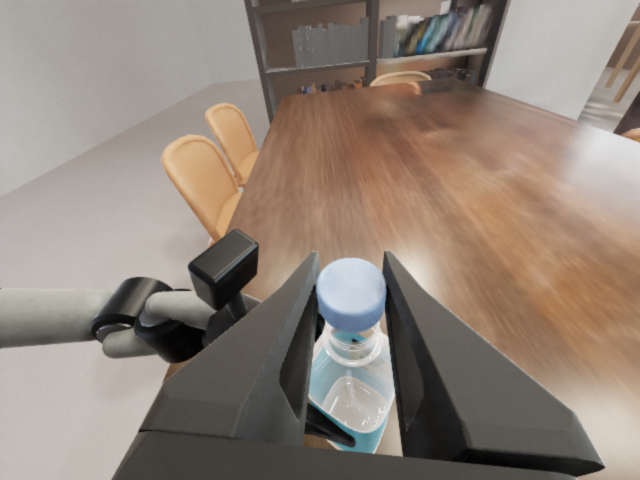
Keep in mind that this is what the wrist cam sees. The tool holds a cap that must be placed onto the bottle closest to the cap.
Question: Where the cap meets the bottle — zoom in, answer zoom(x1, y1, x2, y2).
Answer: zoom(300, 250, 410, 360)
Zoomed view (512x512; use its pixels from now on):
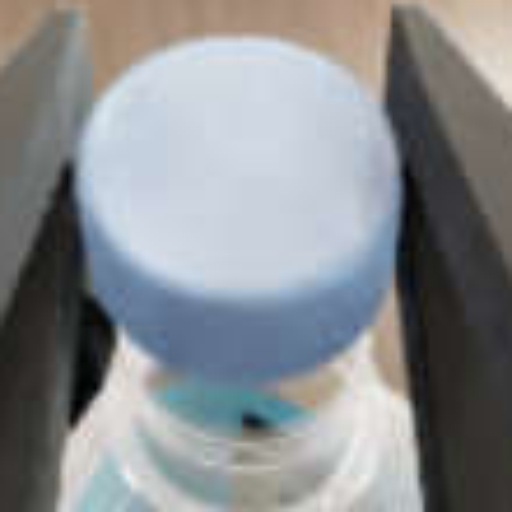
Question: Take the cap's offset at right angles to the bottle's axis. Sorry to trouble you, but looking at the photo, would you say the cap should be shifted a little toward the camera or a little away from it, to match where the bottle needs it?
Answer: toward
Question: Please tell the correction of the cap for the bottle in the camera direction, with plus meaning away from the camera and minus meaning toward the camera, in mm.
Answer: -2.3 mm
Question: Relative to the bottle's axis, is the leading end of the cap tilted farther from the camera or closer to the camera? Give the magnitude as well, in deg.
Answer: Farther, 5 degrees
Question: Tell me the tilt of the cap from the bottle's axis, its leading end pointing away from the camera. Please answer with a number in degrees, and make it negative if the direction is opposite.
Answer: 5
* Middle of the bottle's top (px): (241, 320)
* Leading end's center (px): (238, 242)
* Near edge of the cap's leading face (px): (240, 389)
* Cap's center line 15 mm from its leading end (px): (236, 158)
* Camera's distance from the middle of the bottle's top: 13.1 cm
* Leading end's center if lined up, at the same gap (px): (240, 262)
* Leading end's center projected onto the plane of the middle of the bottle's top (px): (239, 300)
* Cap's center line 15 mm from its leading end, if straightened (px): (236, 147)
